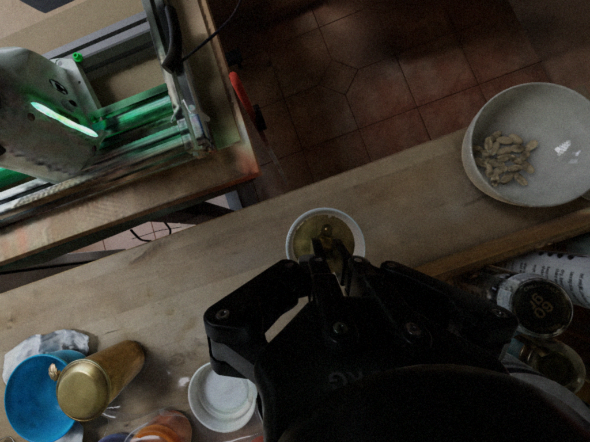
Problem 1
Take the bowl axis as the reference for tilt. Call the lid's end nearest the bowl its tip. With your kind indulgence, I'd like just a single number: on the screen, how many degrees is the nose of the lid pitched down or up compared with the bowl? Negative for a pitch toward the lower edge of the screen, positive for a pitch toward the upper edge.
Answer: +12°
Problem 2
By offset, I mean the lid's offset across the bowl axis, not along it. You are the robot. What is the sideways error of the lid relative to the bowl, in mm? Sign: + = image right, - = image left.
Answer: -4 mm
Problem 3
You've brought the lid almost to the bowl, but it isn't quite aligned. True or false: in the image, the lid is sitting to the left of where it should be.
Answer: True
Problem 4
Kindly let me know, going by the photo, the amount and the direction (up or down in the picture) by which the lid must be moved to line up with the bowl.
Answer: Down, 5 mm
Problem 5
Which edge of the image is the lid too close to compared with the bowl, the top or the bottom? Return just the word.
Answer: top
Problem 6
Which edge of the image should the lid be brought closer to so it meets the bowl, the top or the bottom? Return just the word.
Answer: bottom
